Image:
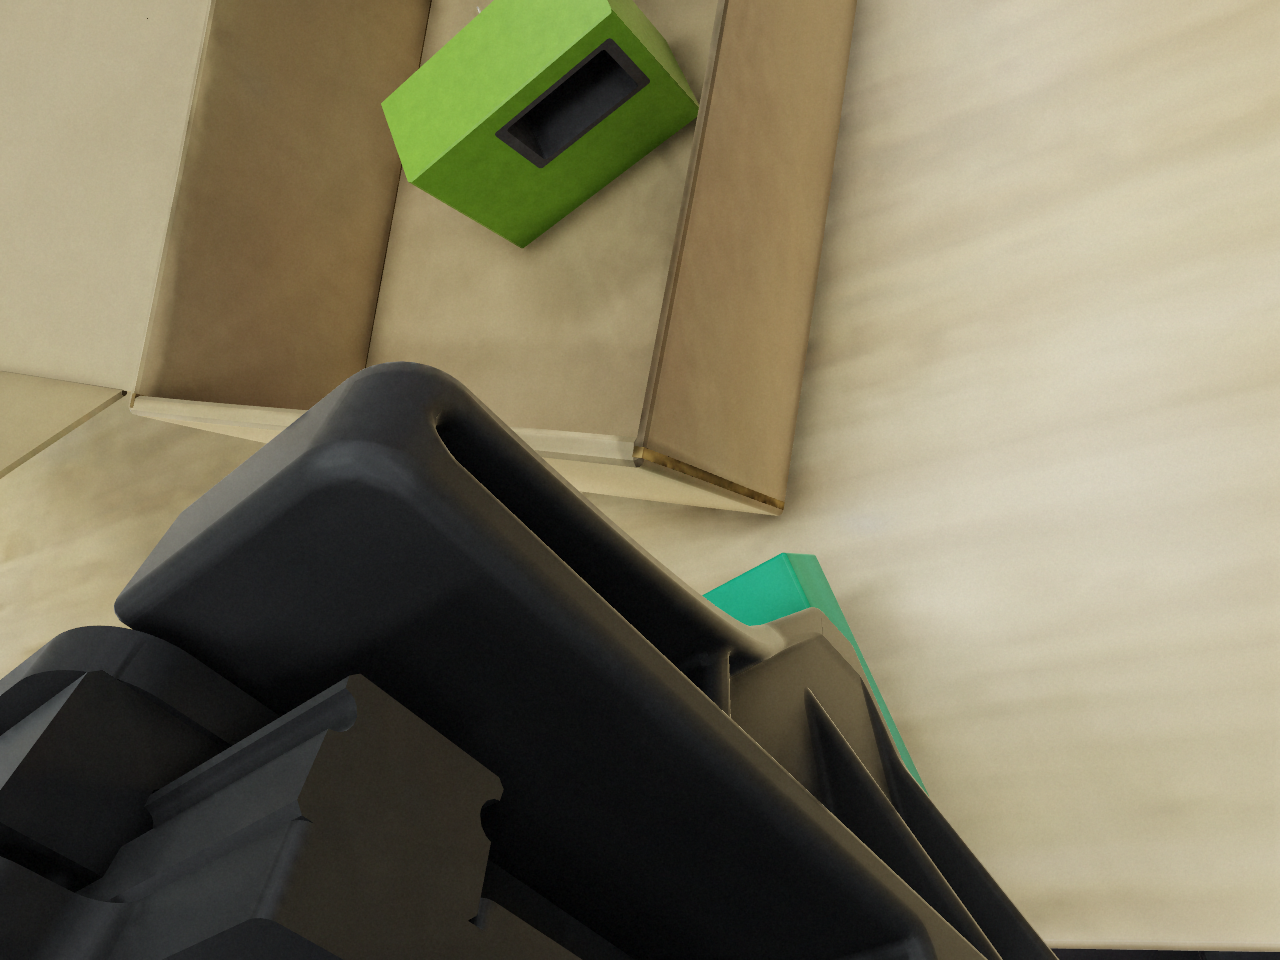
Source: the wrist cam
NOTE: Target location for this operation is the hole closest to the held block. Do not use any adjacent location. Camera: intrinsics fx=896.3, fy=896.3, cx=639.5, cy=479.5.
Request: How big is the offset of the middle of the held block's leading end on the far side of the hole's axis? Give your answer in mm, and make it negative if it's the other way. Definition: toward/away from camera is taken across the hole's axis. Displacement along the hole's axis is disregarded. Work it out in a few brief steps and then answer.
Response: Leading end at [736, 585], hole at [573, 107]
Gap along the axis ≈ 120.3 mm
Pushed straight in, it lands at [536, 113]
Its miss has a component of 10.3 px toward the camera
Scale that way ≈ 3.1 px/mm
Offset = 10.3 / 3.1 = 3.3 mm
=> -3.3

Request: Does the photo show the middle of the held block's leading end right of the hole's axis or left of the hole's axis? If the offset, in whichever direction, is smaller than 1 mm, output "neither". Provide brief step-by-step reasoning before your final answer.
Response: Leading end at [736, 585], hole at [573, 107]
Gap along the axis ≈ 120.3 mm
Pushed straight in, it lands at [536, 113]
Its miss has a component of 35.4 px left
Scale that way ≈ 4.28 px/mm
Offset = 35.4 / 4.28 = 8.3 mm
=> left

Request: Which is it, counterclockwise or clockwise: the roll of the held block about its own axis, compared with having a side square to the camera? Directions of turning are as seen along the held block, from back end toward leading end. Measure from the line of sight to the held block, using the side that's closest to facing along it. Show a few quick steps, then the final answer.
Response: Across its leading end, its midline runs from [677, 616] to [800, 551]
Square to the camera, that would run from [667, 614] to [806, 555]
So it's rolled about 24° counterclockwise
=> counterclockwise

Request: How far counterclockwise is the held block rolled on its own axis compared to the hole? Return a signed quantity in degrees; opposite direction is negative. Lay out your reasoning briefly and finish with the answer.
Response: Across its leading end, its midline runs from [677, 616] to [800, 551]
Matched to the hole, that would run from [675, 616] to [802, 551]
So it's rolled about 4° counterclockwise
=> +4

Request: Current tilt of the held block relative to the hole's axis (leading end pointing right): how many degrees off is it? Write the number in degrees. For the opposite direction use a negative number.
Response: 0

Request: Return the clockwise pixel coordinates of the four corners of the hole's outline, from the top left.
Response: [505, 130], [603, 48], [639, 85], [545, 160]

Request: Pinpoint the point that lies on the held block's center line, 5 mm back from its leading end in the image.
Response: [747, 609]

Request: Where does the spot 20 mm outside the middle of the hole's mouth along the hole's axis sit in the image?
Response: [601, 172]

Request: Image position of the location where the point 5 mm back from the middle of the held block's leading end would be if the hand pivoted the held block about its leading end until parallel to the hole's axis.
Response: [747, 609]
